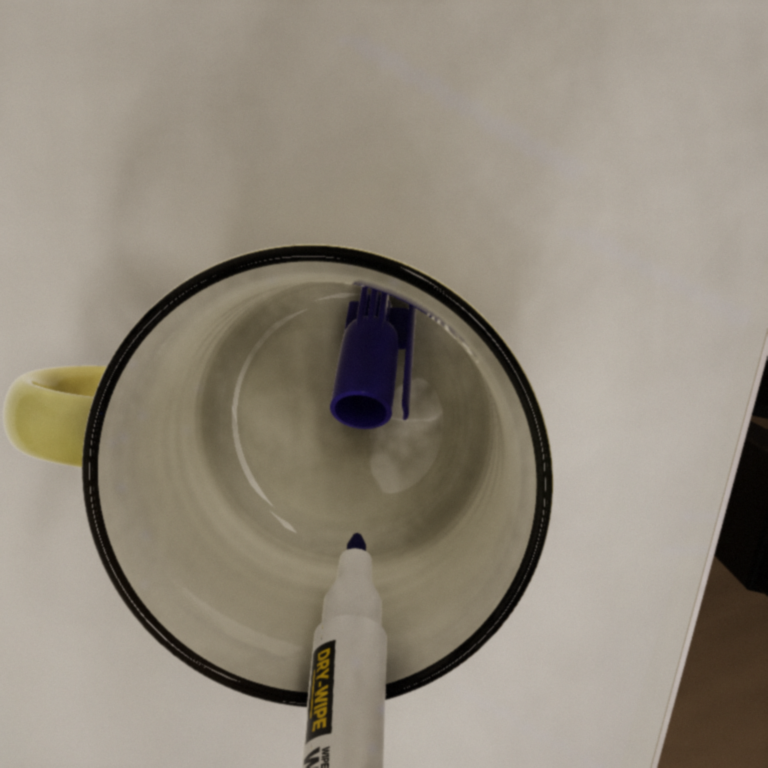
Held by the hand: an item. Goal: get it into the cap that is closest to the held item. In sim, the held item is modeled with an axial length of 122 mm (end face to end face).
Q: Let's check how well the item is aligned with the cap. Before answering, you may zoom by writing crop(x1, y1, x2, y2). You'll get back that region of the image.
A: crop(200, 320, 540, 660)
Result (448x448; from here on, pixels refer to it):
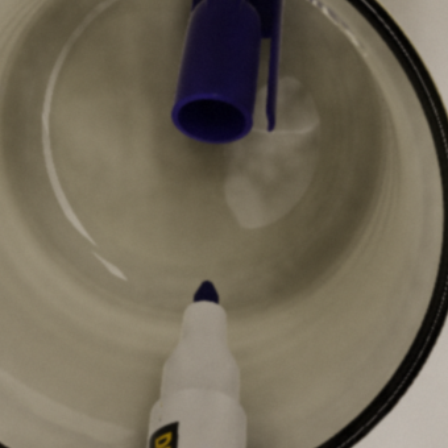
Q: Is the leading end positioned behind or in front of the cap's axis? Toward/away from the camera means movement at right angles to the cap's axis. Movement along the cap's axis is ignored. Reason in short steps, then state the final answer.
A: Leading end at [207, 282], cap at [211, 120]
Gap along the axis ≈ 32.9 mm
Pushed straight in, it lands at [227, 132]
Its miss has a component of 9.6 px away from the viewer
Scale that way ≈ 3.09 px/mm
Offset = 9.6 / 3.09 = 3.1 mm
Final answer: Behind
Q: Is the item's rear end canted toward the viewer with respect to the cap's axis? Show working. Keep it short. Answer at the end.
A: If it were straight, the item would be seen about 61° from end-on
It's seen about 48° from end-on
Its rear end leans 61 - 48 = 13° toward the viewer, so its leading end points away from the viewer
Final answer: Yes
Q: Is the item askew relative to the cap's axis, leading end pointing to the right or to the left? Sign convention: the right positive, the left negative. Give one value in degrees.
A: -3
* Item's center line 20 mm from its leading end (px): [201, 374]
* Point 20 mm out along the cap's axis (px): [199, 208]
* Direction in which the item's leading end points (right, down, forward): [0.02, -0.61, 0.79]
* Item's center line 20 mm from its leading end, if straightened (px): [193, 389]
